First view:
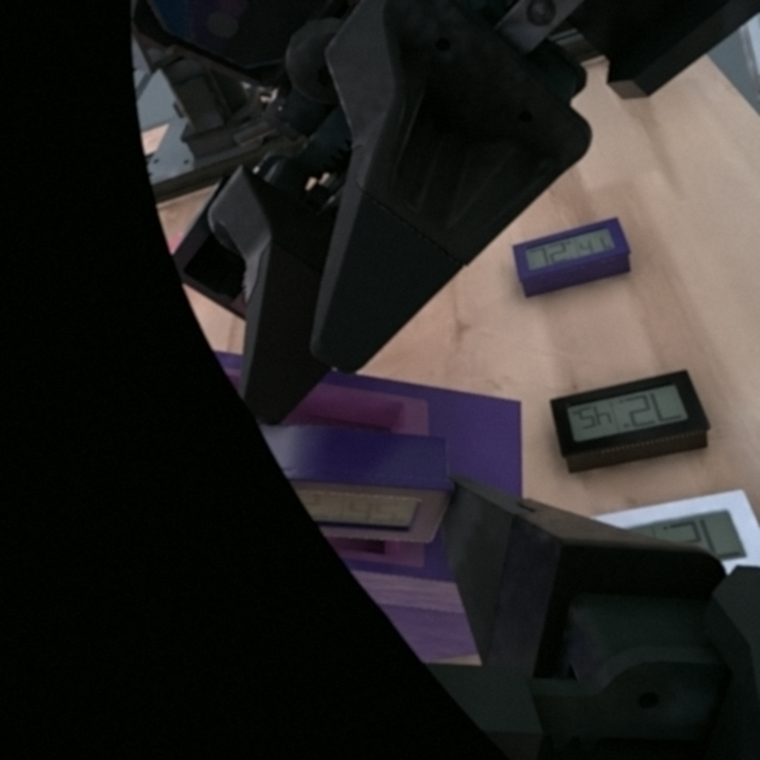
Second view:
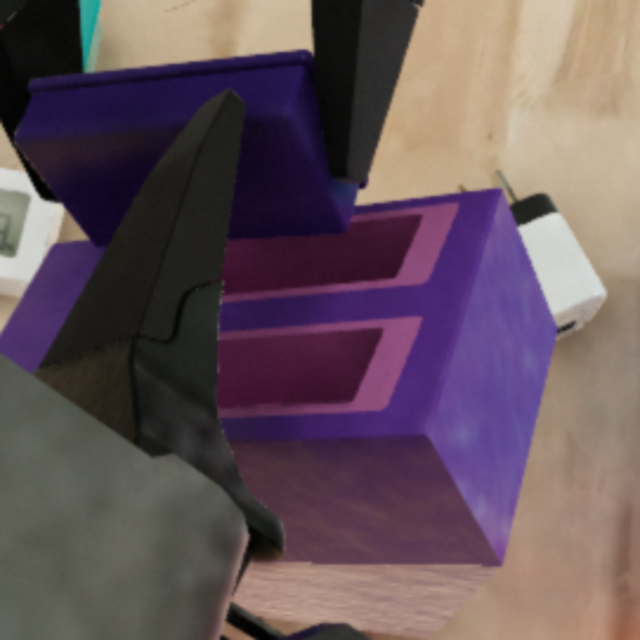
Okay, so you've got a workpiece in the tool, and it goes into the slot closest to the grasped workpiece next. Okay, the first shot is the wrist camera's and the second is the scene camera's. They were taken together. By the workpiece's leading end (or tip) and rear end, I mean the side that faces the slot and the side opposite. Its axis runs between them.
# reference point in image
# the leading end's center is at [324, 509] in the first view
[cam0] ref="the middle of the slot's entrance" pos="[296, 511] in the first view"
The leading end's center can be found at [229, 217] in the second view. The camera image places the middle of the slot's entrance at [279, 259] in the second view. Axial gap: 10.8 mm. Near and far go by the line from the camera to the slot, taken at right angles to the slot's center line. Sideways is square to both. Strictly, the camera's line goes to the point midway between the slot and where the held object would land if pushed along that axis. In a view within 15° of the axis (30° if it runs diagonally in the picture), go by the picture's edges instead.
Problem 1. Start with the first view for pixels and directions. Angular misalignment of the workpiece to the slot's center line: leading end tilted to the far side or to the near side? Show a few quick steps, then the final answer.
If it were straight, the workpiece would be seen about 18° from end-on
It's seen about 23° from end-on
Its rear end leans 23 - 18 = 5° to the far side, so its leading end points to the near side
Answer: near side
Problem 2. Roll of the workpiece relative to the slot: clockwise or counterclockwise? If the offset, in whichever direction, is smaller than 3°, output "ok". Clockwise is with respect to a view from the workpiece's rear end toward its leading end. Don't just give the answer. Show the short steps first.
Across its leading end, its midline runs from [216, 502] to [430, 516]
Matched to the slot, that would run from [216, 498] to [430, 520]
So it's rolled about 2° counterclockwise
Answer: ok
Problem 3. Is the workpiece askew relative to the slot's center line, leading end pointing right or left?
right
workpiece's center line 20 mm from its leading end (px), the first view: [327, 476]
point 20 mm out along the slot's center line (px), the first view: [304, 489]
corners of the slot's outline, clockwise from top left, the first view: [193, 466], [402, 496], [398, 556], [180, 528]
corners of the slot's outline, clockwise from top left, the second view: [173, 243], [423, 213], [401, 277], [143, 302]
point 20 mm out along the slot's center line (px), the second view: [232, 183]
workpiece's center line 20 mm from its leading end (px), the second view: [184, 144]
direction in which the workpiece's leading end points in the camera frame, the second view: [0.26, 0.50, 0.83]
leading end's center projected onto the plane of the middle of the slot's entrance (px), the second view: [254, 256]
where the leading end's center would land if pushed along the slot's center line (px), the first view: [319, 520]
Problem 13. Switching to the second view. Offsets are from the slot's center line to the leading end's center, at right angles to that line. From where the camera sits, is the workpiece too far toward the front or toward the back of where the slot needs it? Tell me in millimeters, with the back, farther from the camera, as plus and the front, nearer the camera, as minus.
+5.5 mm
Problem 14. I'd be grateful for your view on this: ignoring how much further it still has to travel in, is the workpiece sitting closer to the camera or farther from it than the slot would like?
farther
